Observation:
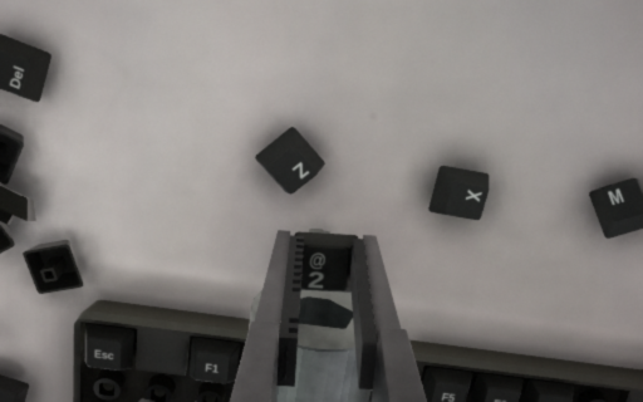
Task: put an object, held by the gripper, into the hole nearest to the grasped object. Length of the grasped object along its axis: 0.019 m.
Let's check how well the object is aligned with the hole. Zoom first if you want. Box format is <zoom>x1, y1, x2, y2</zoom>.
<zoom>260, 180, 450, 370</zoom>
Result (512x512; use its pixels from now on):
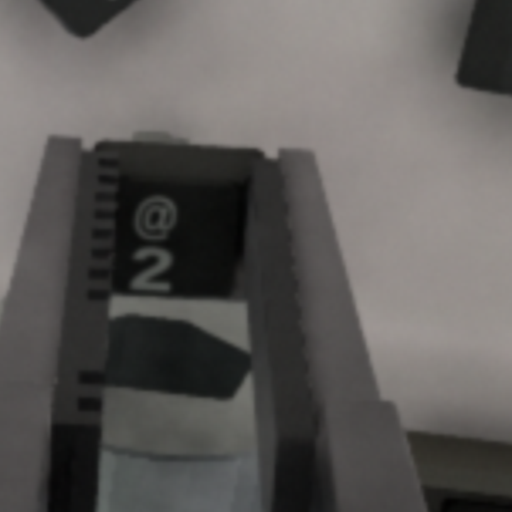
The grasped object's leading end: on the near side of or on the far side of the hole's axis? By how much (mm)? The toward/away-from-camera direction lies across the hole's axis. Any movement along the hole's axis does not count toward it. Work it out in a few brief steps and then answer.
Leading end at (169, 304), hole at (157, 353)
Gap along the axis ≈ 8.2 mm
Pushed straight in, it lands at (159, 368)
Its miss has a component of 14.9 px to the near side
Scale that way ≈ 4.69 px/mm
Offset = 14.9 / 4.69 = 3.2 mm
Answer: near side, 3.2 mm
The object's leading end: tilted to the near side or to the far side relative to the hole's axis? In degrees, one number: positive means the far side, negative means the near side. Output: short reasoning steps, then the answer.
If it were straight, the object would be seen about 61° from end-on
It's seen about 61° from end-on
Its back end leans 61 - 61 = 0°
Answer: 0
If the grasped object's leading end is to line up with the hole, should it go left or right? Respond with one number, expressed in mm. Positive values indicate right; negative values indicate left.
-0.5
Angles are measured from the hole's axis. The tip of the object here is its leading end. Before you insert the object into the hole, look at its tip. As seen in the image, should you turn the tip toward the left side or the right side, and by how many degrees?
The left side, 4 degrees
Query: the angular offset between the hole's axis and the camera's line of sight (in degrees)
59 degrees
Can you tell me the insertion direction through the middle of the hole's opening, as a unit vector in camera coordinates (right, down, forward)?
[-0.14, 0.92, 0.37]
